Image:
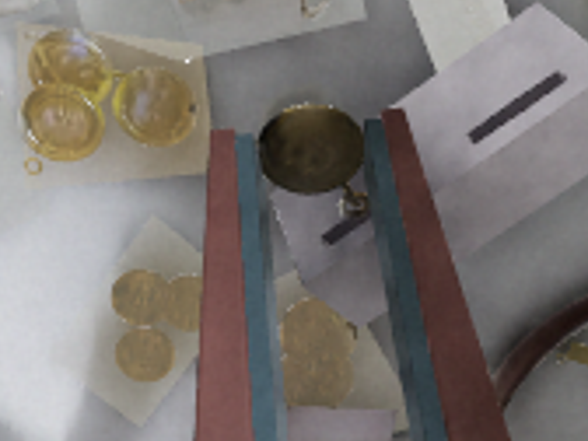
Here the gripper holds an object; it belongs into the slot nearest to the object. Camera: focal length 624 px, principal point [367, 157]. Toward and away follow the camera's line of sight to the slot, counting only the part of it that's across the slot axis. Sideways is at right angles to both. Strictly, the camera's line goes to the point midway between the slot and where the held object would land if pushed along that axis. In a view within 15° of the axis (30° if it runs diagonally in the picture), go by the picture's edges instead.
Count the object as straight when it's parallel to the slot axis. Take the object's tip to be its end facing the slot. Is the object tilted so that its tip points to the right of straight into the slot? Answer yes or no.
no
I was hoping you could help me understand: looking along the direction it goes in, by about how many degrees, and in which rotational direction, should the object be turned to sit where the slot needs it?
9° counterclockwise
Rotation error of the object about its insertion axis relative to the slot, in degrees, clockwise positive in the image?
+9
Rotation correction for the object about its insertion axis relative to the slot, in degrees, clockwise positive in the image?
-9
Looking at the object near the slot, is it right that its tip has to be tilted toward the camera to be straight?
No
